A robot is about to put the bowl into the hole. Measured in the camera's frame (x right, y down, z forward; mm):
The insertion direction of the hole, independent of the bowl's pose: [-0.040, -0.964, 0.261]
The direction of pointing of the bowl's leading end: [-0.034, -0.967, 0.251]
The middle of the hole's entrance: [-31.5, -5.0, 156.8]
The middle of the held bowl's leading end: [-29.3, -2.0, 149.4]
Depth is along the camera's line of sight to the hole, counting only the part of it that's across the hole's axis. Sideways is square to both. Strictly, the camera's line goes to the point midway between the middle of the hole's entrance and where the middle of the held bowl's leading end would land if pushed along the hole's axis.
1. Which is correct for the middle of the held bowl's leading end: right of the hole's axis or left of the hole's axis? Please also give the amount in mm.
Right, 1 mm
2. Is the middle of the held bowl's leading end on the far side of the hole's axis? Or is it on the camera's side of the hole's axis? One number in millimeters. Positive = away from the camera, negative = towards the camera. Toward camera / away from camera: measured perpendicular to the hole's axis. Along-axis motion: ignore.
-7
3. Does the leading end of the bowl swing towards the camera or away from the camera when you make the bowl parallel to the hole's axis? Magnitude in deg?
Away, 0.6 degrees
